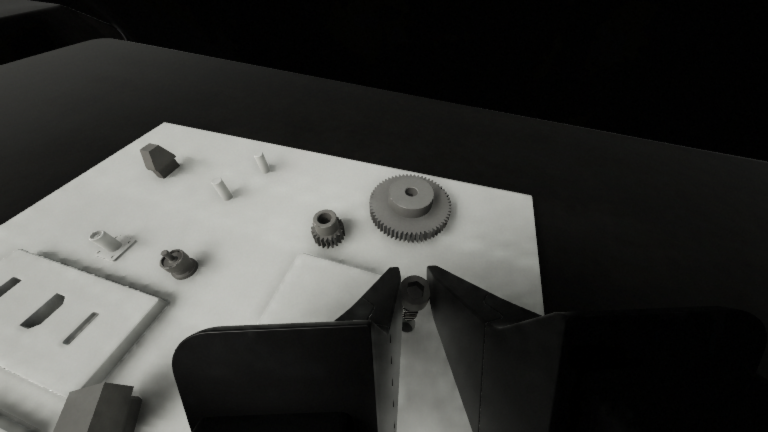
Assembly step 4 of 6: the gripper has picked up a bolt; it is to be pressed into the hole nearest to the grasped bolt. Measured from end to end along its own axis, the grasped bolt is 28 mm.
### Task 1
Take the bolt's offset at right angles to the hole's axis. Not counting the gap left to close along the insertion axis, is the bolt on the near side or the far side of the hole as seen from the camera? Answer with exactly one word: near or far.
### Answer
far

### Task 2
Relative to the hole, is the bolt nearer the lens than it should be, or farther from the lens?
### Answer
Farther

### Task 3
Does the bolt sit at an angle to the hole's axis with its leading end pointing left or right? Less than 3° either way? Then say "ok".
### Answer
ok
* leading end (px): x=409, y=312
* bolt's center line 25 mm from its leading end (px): x=414, y=292
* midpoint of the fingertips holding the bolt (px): x=410, y=278
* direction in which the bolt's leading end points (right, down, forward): [-0.01, 0.63, 0.78]
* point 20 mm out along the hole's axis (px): x=410, y=310
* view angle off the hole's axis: 17°
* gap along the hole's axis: 12.3 mm
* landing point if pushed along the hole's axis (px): x=407, y=320
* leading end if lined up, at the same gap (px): x=408, y=315
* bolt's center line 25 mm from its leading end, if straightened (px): x=414, y=292
